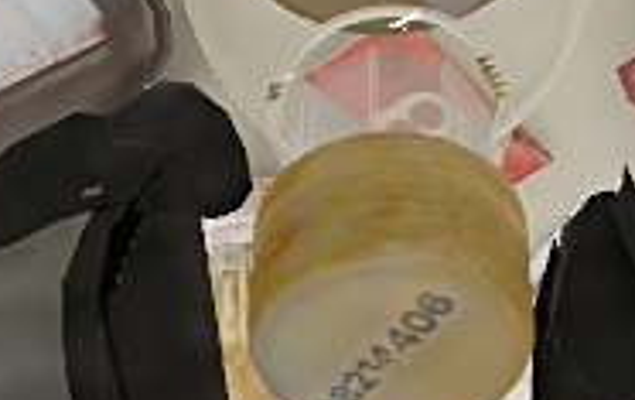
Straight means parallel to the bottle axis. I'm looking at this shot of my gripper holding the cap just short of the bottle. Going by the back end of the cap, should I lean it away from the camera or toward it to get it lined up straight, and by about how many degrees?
Toward the camera, 2°
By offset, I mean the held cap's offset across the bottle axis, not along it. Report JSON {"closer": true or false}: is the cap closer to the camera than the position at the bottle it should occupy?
{"closer": true}
